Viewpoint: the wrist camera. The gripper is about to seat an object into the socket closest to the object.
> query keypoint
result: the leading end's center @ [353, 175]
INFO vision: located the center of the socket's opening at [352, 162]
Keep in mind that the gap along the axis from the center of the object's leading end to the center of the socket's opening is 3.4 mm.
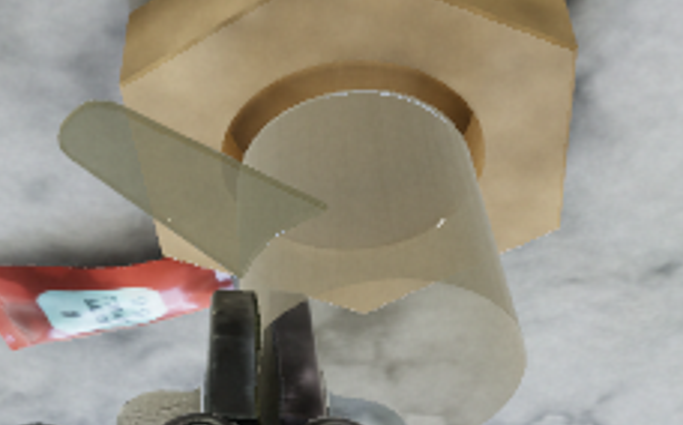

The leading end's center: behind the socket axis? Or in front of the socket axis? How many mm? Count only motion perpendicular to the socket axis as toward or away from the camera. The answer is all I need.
0 mm
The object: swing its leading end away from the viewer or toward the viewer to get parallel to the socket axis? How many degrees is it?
Toward, 2°
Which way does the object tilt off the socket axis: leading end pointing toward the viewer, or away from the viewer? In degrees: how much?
Away, 2°
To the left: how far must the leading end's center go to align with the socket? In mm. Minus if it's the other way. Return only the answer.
0
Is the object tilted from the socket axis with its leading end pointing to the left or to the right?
Left
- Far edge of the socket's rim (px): [358, 250]
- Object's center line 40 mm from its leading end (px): [377, 339]
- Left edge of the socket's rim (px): [221, 171]
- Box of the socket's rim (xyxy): [221, 60, 485, 249]
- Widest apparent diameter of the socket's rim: 264 px
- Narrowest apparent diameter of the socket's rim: 188 px
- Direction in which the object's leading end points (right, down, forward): [-0.05, -0.69, 0.72]
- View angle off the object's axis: 43°
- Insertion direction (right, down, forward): [0.00, -0.72, 0.69]
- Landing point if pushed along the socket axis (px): [352, 162]
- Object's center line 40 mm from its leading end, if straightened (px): [364, 345]
